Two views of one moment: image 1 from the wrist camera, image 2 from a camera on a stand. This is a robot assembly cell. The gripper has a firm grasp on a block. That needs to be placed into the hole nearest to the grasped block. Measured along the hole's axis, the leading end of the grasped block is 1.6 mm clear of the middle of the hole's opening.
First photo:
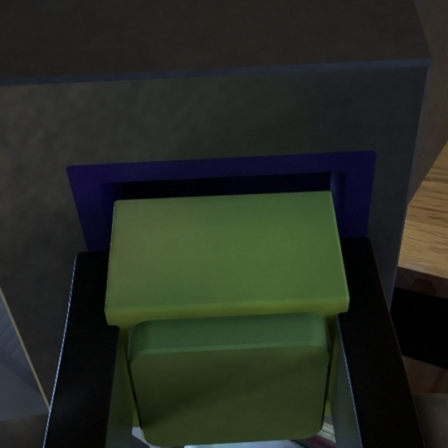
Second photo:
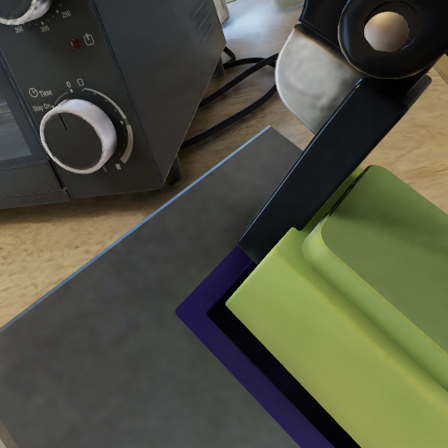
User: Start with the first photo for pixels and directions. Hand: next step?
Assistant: It's lined up and straight, so guide it straight in.
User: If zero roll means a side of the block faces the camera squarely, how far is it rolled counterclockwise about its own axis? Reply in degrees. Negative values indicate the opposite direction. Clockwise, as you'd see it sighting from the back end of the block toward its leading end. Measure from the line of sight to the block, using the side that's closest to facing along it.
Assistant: 0
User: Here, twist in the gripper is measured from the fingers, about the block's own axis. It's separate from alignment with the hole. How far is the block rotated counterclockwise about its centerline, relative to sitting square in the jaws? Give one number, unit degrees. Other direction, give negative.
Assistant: 0
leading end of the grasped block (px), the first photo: (226, 261)
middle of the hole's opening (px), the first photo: (228, 253)
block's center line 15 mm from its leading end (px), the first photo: (229, 343)
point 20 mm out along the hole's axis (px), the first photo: (232, 365)
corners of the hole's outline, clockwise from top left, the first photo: (98, 183), (347, 170), (335, 310), (130, 321)
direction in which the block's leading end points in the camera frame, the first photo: [-0.06, -0.68, 0.73]
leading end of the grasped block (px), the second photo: (335, 315)
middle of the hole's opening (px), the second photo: (332, 320)
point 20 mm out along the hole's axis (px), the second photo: (398, 271)
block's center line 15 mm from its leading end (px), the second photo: (384, 278)
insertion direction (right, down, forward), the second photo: [-0.28, 0.70, 0.66]
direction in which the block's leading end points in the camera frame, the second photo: [-0.30, 0.70, 0.65]
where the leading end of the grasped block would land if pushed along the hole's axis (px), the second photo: (330, 318)
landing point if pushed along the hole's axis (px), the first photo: (225, 253)
